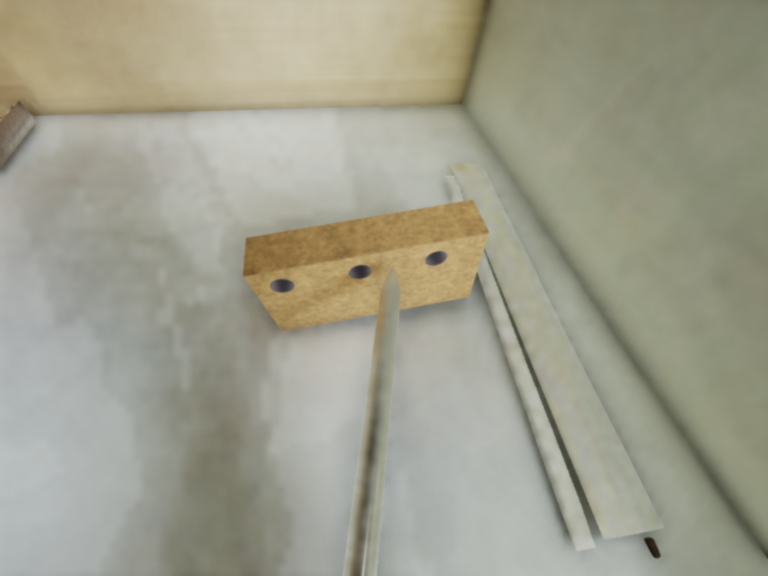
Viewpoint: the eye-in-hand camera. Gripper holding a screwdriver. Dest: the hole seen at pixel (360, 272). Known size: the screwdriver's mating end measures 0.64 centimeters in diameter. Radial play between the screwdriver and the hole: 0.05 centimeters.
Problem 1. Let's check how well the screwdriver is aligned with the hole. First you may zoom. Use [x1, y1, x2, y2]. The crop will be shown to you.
[300, 190, 480, 370]
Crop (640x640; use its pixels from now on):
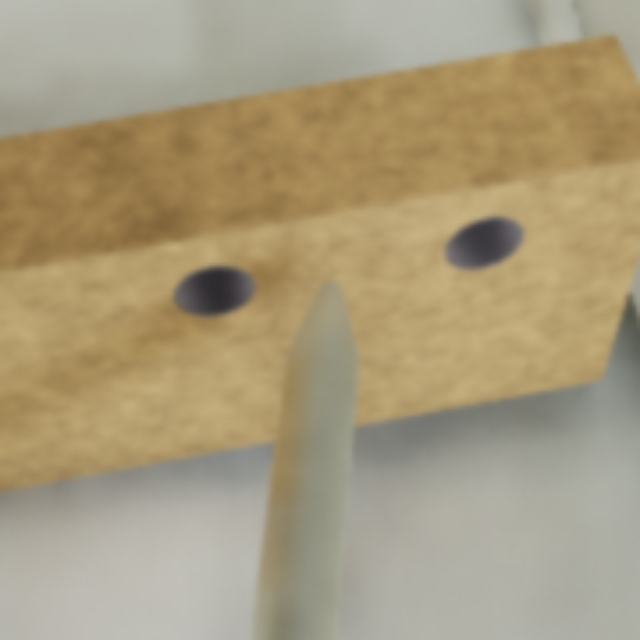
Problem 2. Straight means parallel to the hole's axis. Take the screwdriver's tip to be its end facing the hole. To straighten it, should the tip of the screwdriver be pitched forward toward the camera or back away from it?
The tip should be pitched forward toward the camera.
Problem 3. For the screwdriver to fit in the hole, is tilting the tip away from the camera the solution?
No
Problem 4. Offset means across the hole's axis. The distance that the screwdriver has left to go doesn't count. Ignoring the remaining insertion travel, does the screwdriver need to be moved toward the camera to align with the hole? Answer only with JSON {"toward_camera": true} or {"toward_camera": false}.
{"toward_camera": false}
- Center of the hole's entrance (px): (214, 292)
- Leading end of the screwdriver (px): (330, 287)
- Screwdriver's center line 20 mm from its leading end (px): (310, 480)
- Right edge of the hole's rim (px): (251, 284)
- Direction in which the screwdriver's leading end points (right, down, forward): [0.10, -0.81, 0.58]
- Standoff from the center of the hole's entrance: 6.8 mm
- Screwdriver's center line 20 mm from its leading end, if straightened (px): (378, 480)
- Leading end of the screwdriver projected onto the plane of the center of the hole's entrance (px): (316, 231)
